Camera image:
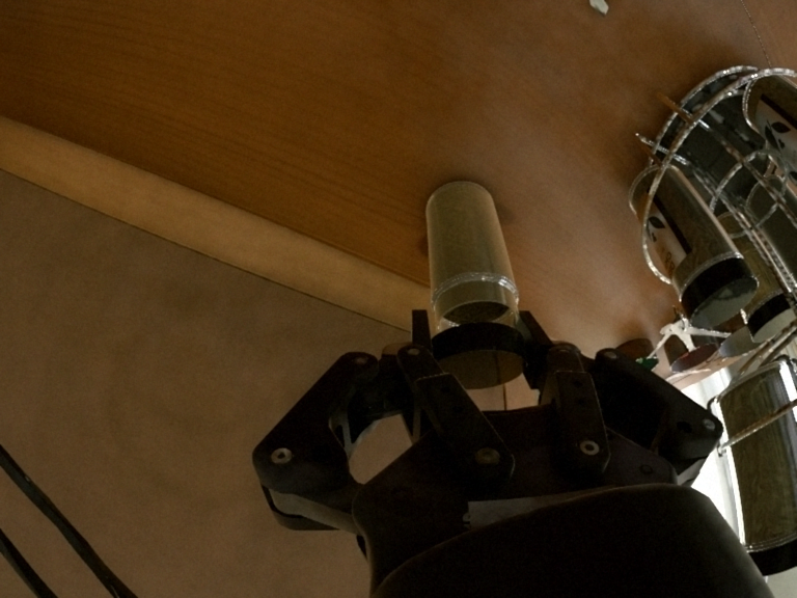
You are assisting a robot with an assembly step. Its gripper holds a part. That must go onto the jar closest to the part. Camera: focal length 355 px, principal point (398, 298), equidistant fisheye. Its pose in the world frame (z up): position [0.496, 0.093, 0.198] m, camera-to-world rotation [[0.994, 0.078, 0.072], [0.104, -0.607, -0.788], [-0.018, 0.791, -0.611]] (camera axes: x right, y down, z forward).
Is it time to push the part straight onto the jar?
Not yet. Swing the part's tail end 2 degrees toward the camera, pivoting on its leading end. Shift the part 3 mm right. Then guide it straight on.

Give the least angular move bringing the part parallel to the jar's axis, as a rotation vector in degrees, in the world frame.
[-2, 0, 0]

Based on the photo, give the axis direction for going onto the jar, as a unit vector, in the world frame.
[0.00, 0.00, -1.00]

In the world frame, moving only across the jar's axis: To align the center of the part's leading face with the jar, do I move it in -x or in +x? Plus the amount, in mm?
+x, 2 mm

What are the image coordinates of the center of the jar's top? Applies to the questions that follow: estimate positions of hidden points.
(478, 325)

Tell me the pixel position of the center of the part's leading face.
(475, 347)

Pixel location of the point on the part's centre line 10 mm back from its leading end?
(477, 367)

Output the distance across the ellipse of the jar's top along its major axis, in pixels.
84 px

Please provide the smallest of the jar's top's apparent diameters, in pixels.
46 px

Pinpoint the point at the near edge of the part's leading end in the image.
(471, 322)

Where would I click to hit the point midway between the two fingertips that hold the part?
(470, 329)

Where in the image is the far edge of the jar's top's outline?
(480, 346)

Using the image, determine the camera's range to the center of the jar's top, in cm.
16.9 cm

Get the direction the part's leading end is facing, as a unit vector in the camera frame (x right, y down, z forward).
[0.02, -0.81, 0.58]

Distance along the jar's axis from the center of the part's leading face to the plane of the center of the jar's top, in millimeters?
12 mm

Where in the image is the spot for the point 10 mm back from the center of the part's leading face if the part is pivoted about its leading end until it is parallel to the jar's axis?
(477, 367)

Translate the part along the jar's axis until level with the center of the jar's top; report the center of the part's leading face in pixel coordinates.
(472, 326)

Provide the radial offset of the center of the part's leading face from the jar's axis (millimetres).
3 mm
